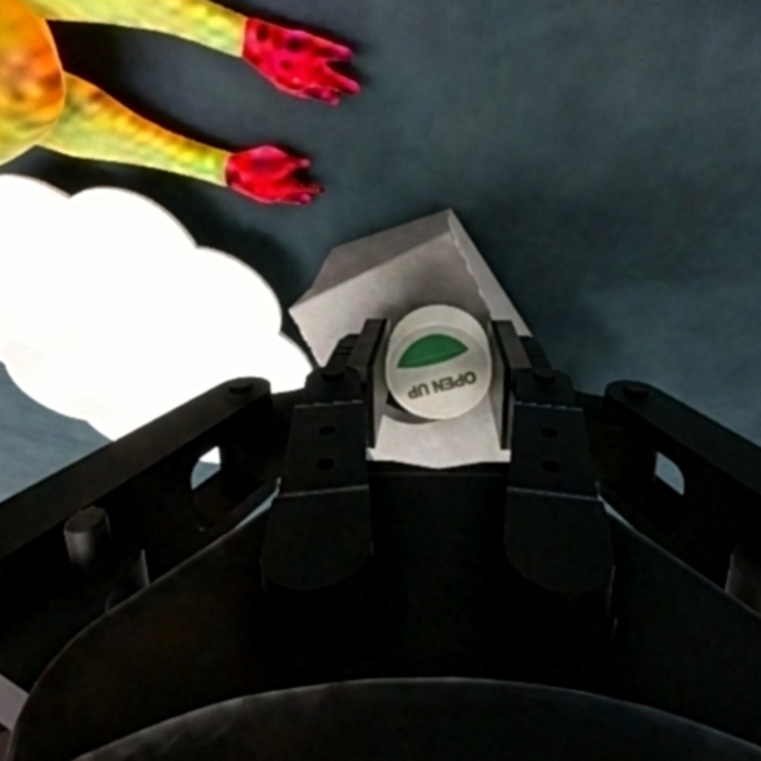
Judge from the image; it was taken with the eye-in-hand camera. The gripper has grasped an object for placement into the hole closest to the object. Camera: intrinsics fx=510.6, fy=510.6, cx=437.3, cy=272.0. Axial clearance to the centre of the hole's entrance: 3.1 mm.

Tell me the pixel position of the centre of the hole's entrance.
[416, 371]

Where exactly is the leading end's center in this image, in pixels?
[438, 352]

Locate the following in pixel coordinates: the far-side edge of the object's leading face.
[436, 397]

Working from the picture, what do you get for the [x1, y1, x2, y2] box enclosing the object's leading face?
[388, 305, 488, 397]

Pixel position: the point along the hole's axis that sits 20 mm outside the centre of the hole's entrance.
[413, 398]

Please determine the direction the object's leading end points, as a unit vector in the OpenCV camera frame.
[0.00, -0.26, 0.96]

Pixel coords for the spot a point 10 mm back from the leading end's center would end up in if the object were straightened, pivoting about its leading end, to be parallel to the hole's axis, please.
[438, 364]

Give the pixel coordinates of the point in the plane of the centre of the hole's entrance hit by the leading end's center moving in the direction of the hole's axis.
[438, 349]

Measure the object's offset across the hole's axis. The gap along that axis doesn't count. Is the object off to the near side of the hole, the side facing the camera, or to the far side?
near

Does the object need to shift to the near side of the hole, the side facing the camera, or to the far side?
far

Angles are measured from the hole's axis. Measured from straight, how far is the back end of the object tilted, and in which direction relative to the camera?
4.3°, away from the camera

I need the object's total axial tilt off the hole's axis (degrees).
4.3
